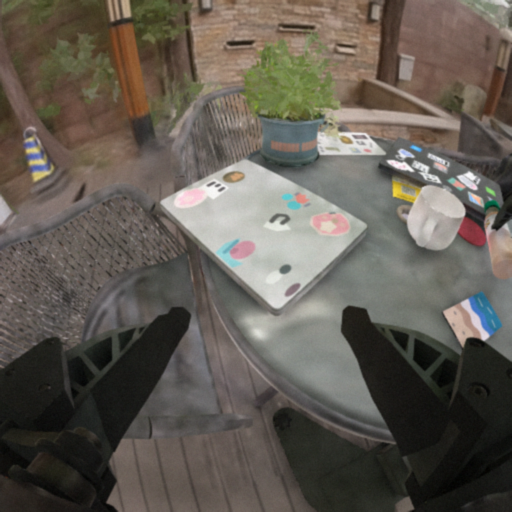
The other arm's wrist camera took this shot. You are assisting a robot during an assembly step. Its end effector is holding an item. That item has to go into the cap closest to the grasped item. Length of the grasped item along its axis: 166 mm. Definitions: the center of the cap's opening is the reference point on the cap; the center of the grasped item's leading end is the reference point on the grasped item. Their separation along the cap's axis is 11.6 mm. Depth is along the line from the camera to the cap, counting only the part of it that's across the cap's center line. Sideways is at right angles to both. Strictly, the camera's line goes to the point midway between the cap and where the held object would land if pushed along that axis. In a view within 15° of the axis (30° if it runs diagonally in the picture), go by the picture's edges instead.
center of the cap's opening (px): (492, 211)
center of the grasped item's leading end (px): (492, 213)
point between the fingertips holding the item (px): (496, 239)
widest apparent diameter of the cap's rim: 13 px
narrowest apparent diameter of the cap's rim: 11 px
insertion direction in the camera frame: [0.40, -0.78, 0.48]
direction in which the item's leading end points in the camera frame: [0.48, -0.69, 0.54]
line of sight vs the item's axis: 37 degrees
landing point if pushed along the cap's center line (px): (491, 209)
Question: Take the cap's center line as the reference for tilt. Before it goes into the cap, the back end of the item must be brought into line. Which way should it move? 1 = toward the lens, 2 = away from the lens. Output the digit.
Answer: 2
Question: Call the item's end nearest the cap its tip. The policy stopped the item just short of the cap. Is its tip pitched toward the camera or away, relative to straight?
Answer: Its tip is pitched away from the camera.
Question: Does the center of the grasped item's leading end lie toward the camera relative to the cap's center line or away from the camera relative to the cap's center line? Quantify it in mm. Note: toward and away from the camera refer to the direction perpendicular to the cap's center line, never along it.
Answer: Unclear from this view: probably between 10.0 mm toward and 3.0 mm away. I'd look again from closer, or from another side.
